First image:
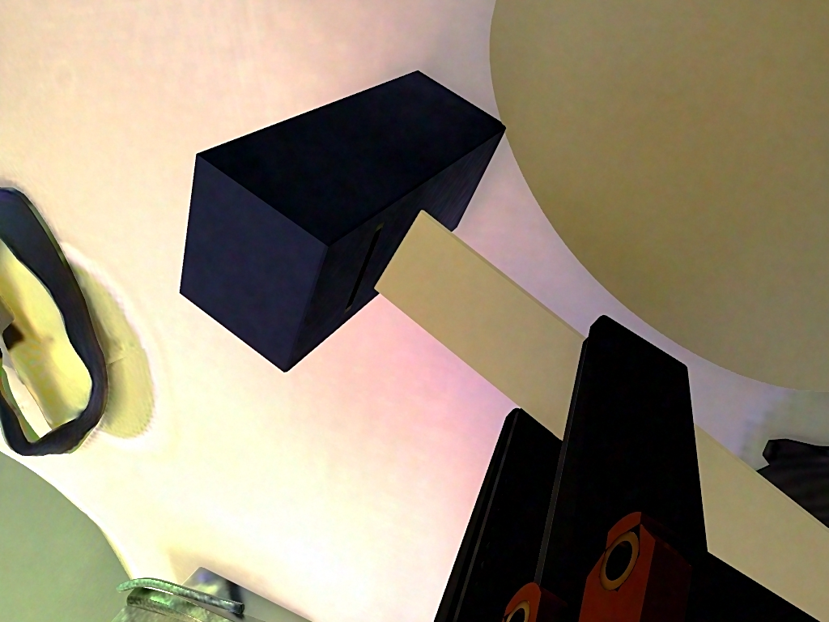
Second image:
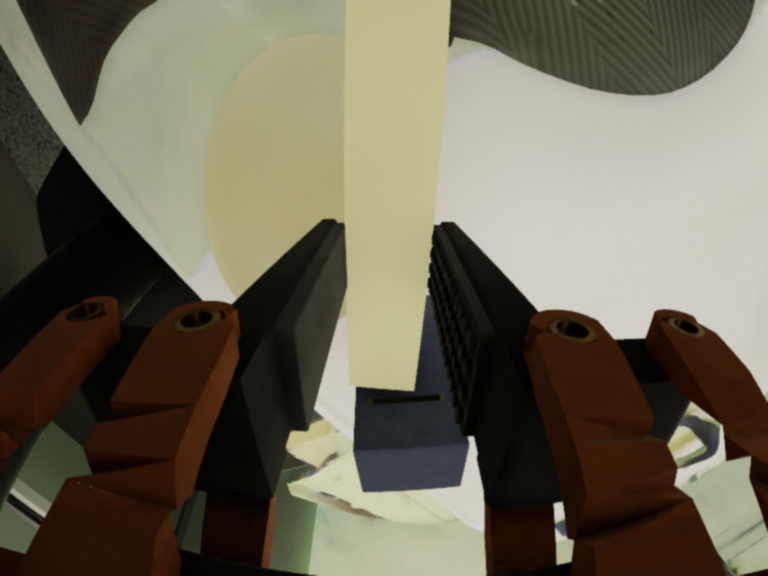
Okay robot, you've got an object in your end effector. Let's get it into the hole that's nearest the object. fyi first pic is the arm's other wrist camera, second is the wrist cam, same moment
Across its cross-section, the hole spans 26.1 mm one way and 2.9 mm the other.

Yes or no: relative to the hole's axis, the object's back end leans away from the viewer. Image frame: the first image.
Yes

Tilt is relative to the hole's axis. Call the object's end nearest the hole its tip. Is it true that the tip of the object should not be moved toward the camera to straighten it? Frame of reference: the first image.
Yes

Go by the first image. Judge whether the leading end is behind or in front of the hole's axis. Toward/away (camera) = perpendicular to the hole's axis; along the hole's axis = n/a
In front

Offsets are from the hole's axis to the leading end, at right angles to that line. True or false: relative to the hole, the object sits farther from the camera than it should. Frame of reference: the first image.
False

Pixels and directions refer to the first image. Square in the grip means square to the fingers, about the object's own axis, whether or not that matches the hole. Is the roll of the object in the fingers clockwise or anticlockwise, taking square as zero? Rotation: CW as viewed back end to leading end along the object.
Clockwise

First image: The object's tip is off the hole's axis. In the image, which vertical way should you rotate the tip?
Down

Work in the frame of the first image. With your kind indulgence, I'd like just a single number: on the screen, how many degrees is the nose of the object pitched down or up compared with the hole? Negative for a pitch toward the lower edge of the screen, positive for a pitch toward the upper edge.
+4°

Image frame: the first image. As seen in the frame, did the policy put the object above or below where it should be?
Above

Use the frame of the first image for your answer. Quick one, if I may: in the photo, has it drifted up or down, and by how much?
Up, 8.5 mm

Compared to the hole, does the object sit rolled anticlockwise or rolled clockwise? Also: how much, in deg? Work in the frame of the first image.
6° clockwise
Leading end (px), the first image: (396, 250)
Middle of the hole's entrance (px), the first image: (362, 270)
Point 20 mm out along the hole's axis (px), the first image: (429, 317)
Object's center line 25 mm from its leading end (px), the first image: (480, 317)
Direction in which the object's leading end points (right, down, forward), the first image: [-0.77, -0.63, 0.11]
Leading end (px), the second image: (381, 387)
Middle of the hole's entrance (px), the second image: (406, 399)
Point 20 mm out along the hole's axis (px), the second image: (405, 363)
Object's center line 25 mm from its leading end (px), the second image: (383, 338)
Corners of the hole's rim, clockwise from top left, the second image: (372, 398), (439, 394), (440, 400), (372, 404)
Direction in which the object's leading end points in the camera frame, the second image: [-0.03, 0.84, 0.54]
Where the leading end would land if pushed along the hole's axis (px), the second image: (382, 396)
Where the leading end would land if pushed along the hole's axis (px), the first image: (379, 238)
